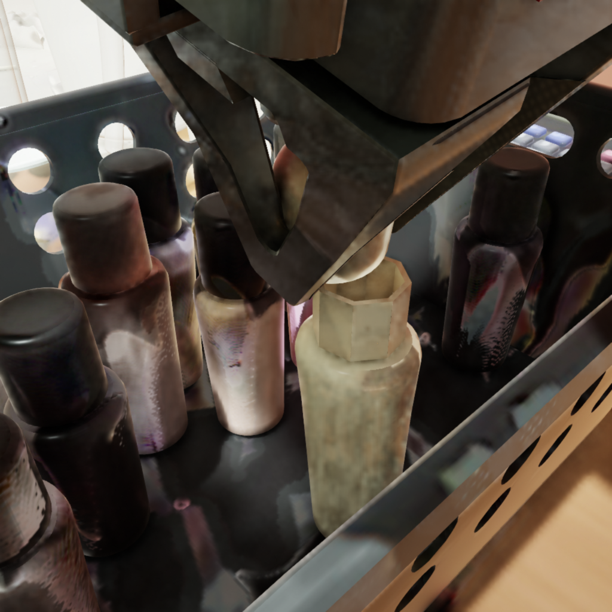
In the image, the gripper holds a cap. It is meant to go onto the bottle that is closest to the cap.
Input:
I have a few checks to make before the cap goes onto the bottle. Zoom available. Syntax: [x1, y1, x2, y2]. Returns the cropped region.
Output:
[170, 160, 440, 430]
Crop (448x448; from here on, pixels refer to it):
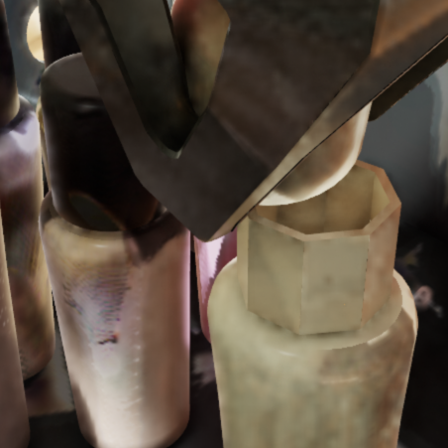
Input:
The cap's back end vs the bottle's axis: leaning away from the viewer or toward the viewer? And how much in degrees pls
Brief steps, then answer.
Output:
If it were straight, the cap would be seen about 59° from end-on
It's seen about 42° from end-on
Its back end leans 59 - 42 = 17° toward the viewer, so its lower end points away from the viewer
Final answer: 17 degrees toward
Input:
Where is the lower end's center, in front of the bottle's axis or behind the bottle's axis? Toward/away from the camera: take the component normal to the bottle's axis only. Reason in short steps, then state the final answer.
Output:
Lower end at (263, 127), bottle at (318, 193)
Gap along the axis ≈ 7.9 mm
Pushed straight on, it lands at (262, 176)
Its miss has a component of 14.6 px away from the viewer
Scale that way ≈ 4.02 px/mm
Offset = 14.6 / 4.02 = 3.6 mm
Final answer: behind
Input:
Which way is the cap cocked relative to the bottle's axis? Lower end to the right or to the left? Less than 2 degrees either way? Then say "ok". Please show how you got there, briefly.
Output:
Lower end at (263, 127)
10 mm back along its center line: (270, 75)
If it were straight, that would be at (264, 60)
The difference has a component of 6.8 px to the right
At about 7.76 px/mm, that's 6.8 / 7.76 = 0.9 mm
Its back end leans asin(0.9 / 10) = 5° that way, so its lower end points to the left
Final answer: left
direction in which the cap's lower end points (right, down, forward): [-0.06, 0.57, 0.82]
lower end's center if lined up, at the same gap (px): (320, 143)
